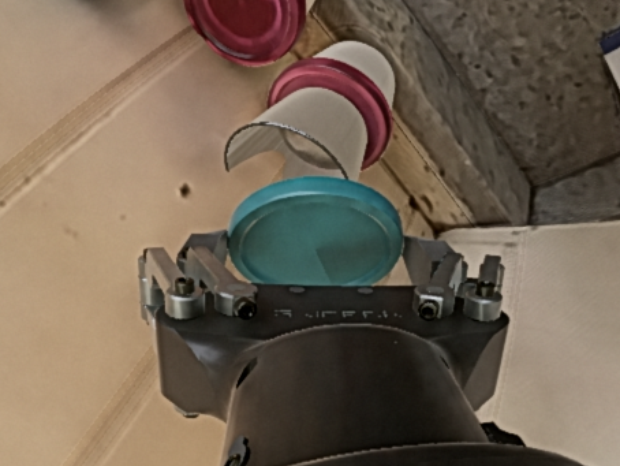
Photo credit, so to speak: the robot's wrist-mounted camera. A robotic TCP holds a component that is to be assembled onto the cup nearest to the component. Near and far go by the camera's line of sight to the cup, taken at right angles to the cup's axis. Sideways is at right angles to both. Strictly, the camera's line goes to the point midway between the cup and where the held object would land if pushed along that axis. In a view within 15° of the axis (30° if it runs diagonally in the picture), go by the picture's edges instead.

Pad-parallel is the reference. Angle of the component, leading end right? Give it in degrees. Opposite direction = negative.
0

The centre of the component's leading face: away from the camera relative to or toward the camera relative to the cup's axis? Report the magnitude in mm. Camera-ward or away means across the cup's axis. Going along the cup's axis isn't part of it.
toward, 15.5 mm

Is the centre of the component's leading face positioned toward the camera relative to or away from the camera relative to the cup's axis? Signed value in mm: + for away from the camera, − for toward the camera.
-15.5

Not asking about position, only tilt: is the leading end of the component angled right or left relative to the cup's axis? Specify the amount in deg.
left, 23°
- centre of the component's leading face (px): (315, 238)
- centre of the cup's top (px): (284, 183)
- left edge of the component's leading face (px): (231, 215)
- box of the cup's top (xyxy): [223, 123, 352, 234]
